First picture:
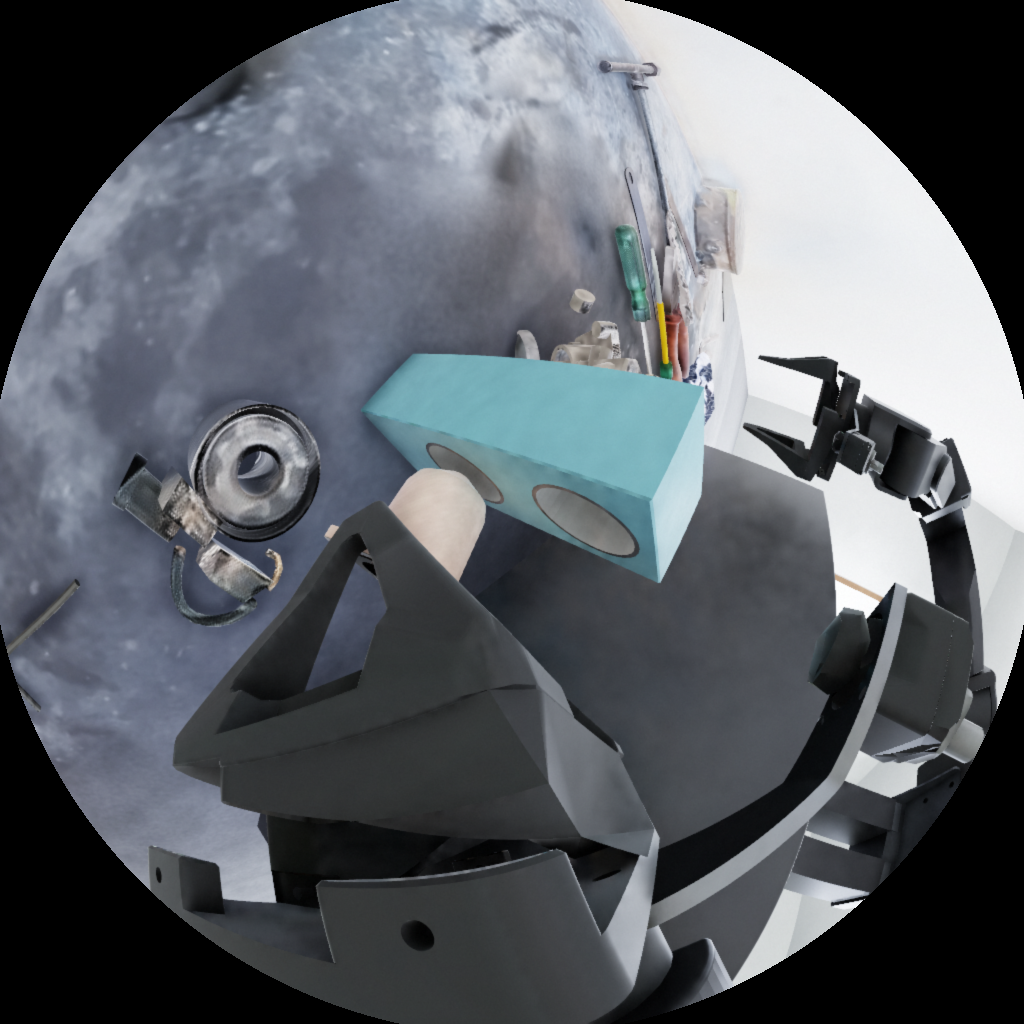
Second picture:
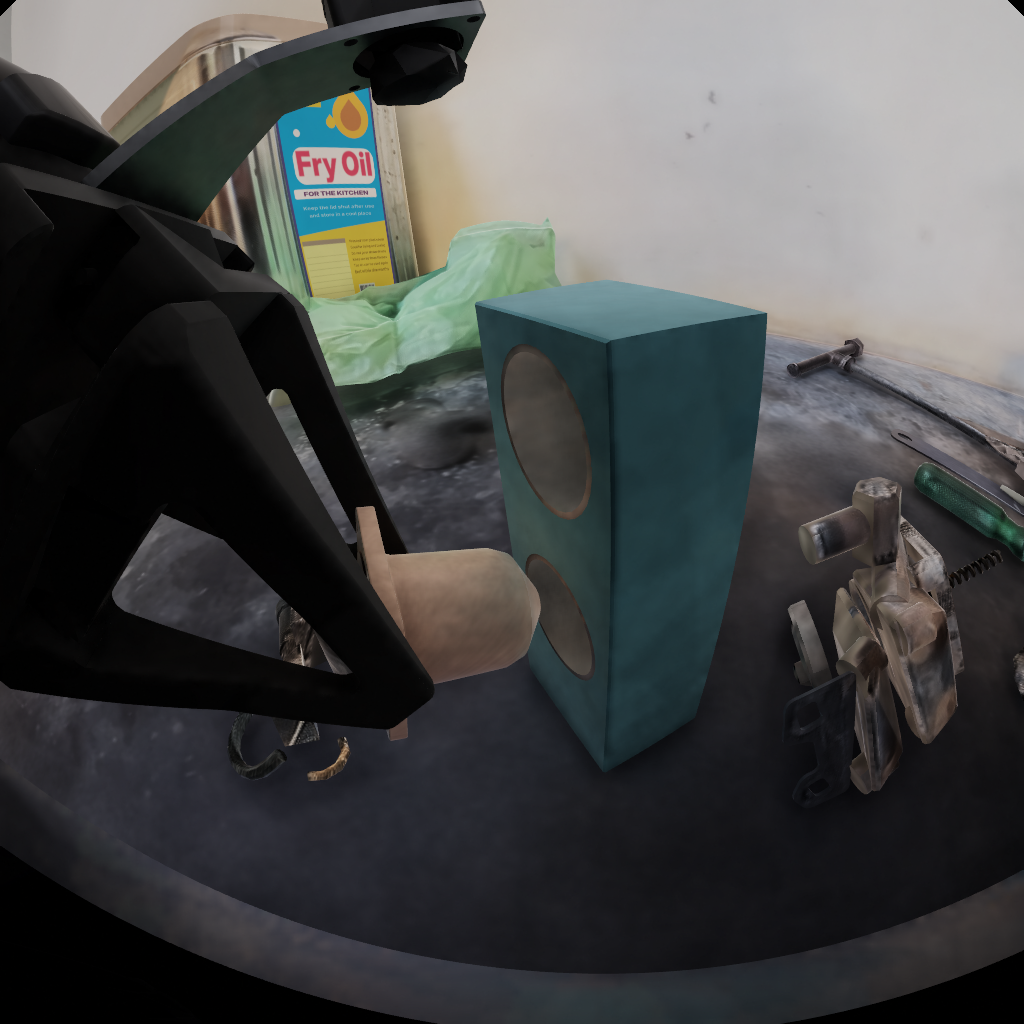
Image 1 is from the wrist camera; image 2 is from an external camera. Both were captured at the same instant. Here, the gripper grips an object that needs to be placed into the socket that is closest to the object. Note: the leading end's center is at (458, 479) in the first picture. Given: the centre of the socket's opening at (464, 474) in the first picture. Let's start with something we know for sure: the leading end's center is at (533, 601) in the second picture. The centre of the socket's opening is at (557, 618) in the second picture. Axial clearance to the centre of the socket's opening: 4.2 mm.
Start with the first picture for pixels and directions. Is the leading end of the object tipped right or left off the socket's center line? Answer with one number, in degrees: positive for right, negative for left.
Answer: -6
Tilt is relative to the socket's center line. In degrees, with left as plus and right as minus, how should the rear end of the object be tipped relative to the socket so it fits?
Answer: +6°
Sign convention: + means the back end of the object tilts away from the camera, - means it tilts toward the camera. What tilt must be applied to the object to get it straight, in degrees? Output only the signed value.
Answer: +13
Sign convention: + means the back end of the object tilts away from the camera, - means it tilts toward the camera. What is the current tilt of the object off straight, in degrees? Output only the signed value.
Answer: -13
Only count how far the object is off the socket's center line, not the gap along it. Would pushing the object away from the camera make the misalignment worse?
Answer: No
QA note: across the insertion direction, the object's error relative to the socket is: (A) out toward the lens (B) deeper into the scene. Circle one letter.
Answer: A
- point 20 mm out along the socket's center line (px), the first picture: (432, 517)
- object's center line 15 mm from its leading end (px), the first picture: (438, 513)
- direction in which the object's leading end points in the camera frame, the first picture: [0.38, -0.81, 0.44]
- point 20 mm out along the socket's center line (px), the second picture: (487, 649)
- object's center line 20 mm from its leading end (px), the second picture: (458, 613)
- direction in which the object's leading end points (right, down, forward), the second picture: [0.93, -0.09, 0.37]
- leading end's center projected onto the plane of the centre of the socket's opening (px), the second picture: (547, 595)
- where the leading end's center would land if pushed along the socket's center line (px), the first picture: (465, 469)
